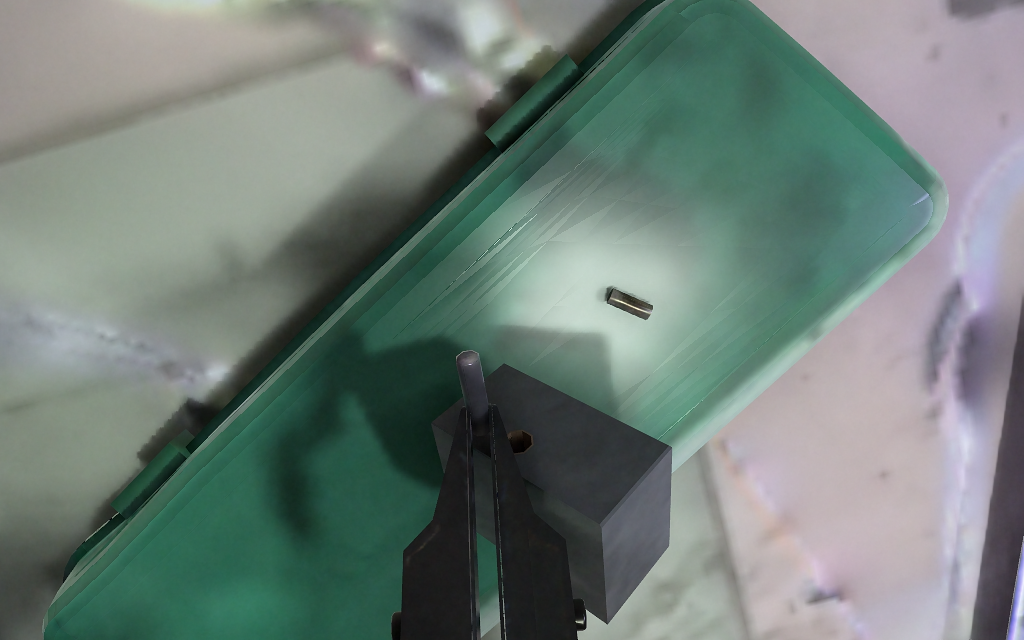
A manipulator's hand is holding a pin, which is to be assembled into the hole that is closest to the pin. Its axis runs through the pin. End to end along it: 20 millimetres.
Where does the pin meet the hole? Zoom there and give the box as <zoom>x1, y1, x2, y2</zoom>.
<zoom>390, 310, 570, 490</zoom>
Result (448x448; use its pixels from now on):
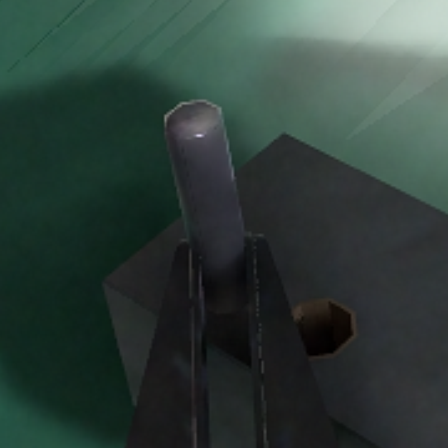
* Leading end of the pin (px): (228, 295)
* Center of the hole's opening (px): (316, 328)
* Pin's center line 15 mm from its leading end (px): (201, 164)
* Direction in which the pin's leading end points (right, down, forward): [0.12, 0.79, 0.60]
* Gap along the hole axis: 4 mm
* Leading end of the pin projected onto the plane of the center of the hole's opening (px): (235, 329)
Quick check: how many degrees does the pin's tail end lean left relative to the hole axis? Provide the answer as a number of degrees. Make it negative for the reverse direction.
0
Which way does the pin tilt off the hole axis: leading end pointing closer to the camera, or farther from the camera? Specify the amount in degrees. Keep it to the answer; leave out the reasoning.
0 degrees
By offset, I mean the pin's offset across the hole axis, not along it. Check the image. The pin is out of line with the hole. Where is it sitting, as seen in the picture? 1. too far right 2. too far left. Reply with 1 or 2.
2
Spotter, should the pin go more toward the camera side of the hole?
Yes
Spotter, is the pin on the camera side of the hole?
No
